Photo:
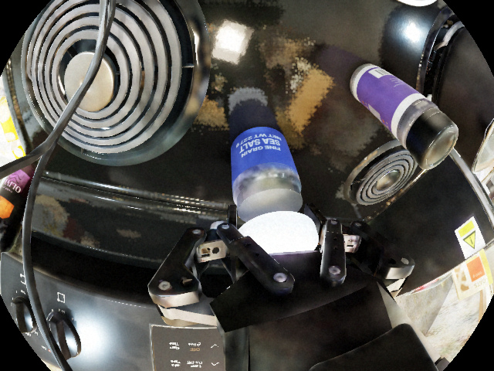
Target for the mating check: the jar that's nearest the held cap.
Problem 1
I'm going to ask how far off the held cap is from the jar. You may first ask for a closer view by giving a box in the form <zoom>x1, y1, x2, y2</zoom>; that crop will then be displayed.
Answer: <zoom>220, 150, 360, 290</zoom>
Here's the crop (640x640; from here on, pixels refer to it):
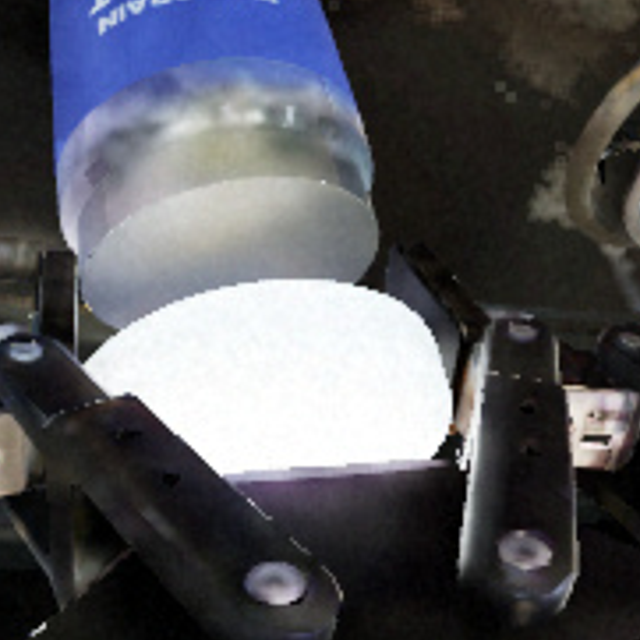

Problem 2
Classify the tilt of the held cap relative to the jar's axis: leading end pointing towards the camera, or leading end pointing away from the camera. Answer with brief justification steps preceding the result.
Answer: Leading end at x=255, y=404
10 mm back along its center line: x=264, y=452
If it were straight, that would be at x=265, y=457
The difference has a component of 3.5 px towards the camera
At about 1.8 px/mm, that's 3.5 / 1.8 = 1.9 mm
Its tail end leans asin(1.9 / 10) = 11° that way, so its leading end points away from the camera
Answer: Away

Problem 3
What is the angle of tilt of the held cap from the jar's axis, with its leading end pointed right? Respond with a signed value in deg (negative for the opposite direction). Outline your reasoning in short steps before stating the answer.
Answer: Leading end at x=255, y=404
10 mm back along its center line: x=264, y=452
If it were straight, that would be at x=265, y=457
The difference has a component of 0.5 px left
At about 5.92 px/mm, that's 0.5 / 5.92 = 0.1 mm
Its tail end leans asin(0.1 / 10) = 1° that way, so its leading end points right
Answer: 1

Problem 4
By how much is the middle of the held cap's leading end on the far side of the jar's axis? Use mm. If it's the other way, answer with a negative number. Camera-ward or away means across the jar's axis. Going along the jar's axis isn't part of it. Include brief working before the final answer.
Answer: Leading end at x=255, y=404, jar at x=233, y=274
Gap along the axis ≈ 27.0 mm
Pushed straight on, it lands at x=230, y=275
Its miss has a component of 0.4 px away from the camera
Scale that way ≈ 2.64 px/mm
Offset = 0.4 / 2.64 = 0.2 mm
Answer: 0.2
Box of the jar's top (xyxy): [81, 178, 379, 345]
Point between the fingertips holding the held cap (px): x=230, y=281
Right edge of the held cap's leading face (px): x=437, y=365
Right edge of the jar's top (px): x=381, y=241
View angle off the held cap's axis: 57 deg
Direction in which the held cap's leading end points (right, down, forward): [-0.05, -0.64, 0.77]
